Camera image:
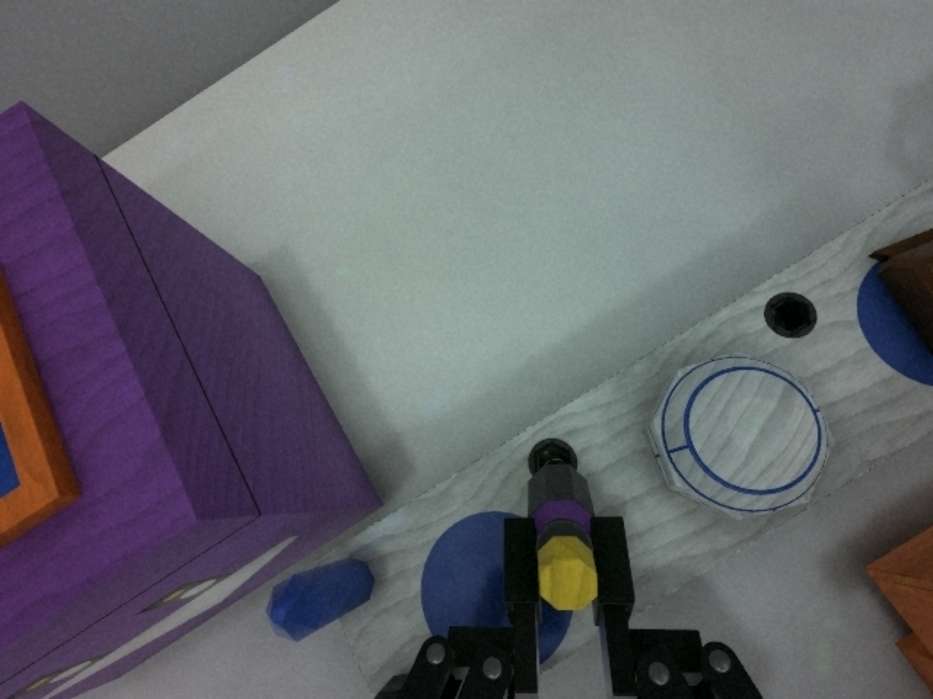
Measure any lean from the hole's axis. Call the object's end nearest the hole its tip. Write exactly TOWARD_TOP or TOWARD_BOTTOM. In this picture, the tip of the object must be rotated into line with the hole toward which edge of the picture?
TOWARD_BOTTOM

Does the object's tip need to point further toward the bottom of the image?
Yes

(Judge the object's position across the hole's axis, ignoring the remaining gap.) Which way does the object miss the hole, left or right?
right

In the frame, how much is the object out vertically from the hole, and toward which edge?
2.2 mm, toward the bottom edge
